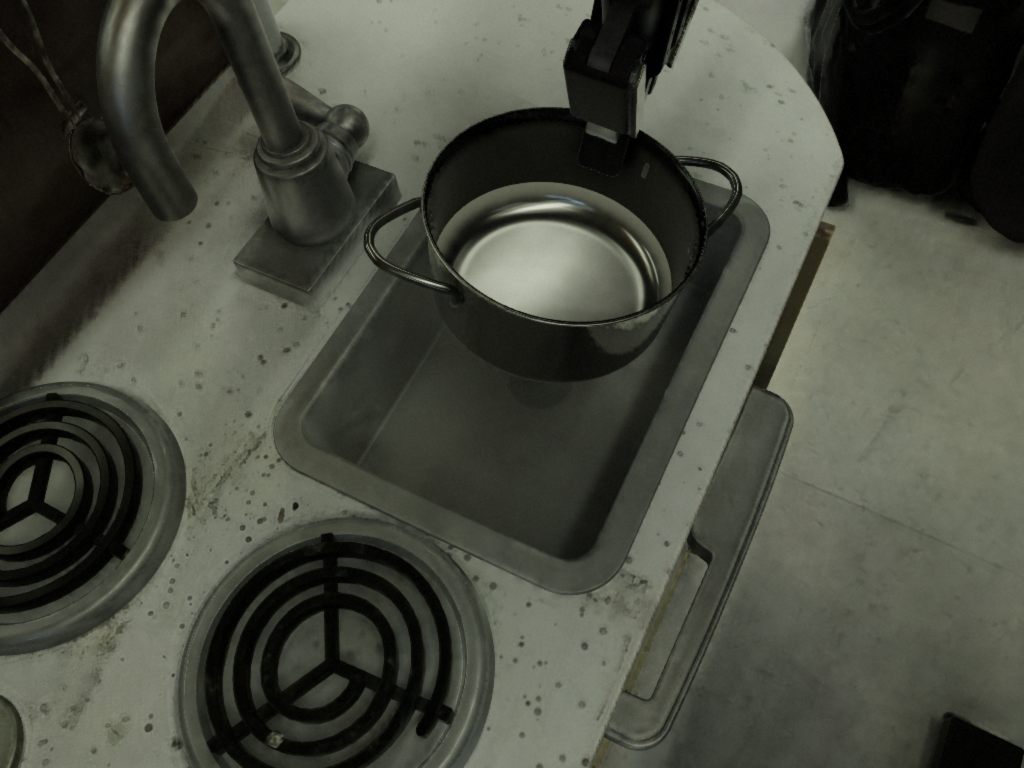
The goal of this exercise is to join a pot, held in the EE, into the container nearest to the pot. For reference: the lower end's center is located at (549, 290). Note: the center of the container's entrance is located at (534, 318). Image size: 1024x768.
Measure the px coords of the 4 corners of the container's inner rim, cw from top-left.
(497, 131), (750, 214), (584, 570), (290, 434)

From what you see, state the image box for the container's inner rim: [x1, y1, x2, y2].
[290, 131, 750, 570]

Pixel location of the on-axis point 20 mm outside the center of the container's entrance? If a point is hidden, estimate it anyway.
(533, 296)

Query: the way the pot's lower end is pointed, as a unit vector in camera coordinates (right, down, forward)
[-0.09, 0.53, 0.85]

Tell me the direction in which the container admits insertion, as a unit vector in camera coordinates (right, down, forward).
[0.05, 0.49, 0.87]

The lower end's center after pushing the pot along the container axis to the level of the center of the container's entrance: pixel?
(549, 317)

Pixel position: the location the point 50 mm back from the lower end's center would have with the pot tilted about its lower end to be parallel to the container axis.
(548, 226)

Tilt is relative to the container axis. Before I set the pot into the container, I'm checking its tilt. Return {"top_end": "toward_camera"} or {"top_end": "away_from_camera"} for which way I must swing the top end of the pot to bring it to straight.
{"top_end": "toward_camera"}

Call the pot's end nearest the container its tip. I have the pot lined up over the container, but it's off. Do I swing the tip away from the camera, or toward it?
Away from the camera.
